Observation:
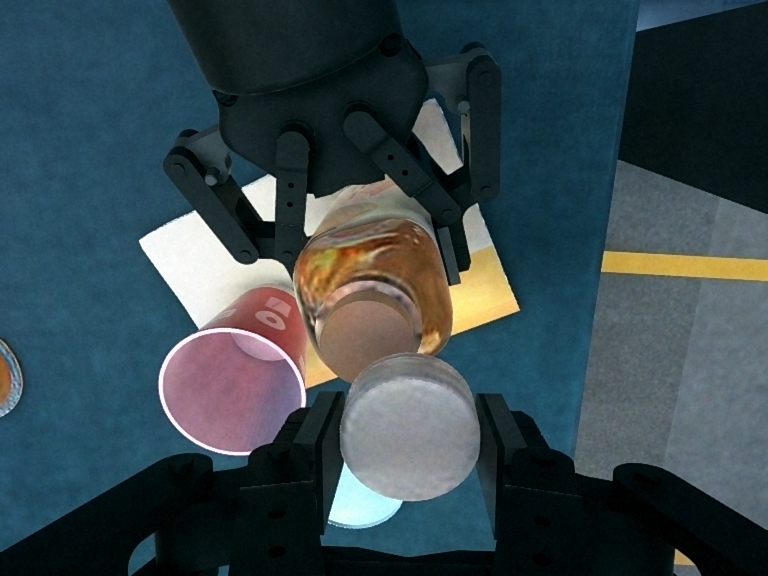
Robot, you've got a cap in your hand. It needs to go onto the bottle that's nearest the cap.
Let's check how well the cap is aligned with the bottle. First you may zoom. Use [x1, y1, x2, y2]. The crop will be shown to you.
[290, 160, 630, 500]
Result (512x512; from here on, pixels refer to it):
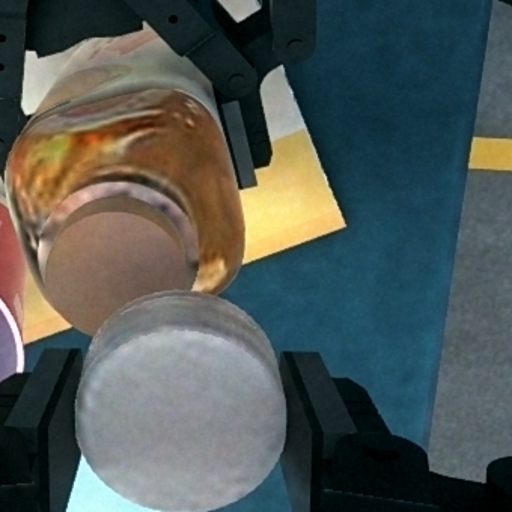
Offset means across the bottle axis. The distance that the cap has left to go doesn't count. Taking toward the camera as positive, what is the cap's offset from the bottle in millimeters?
-8 mm
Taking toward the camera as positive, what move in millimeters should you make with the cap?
8 mm
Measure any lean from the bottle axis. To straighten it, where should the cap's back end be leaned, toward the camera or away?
It should be leaned away from the camera.
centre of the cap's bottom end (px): (180, 378)
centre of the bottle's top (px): (115, 278)
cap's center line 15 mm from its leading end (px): (180, 420)
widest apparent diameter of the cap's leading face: 195 px
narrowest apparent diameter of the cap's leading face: 172 px
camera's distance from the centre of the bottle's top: 18.1 cm
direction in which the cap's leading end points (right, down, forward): [0.05, -0.29, 0.96]
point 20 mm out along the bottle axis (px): (107, 324)
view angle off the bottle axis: 27°
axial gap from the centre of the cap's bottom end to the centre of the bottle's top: 24 mm
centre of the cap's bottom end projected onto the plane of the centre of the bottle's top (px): (181, 316)
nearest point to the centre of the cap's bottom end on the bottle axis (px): (105, 335)
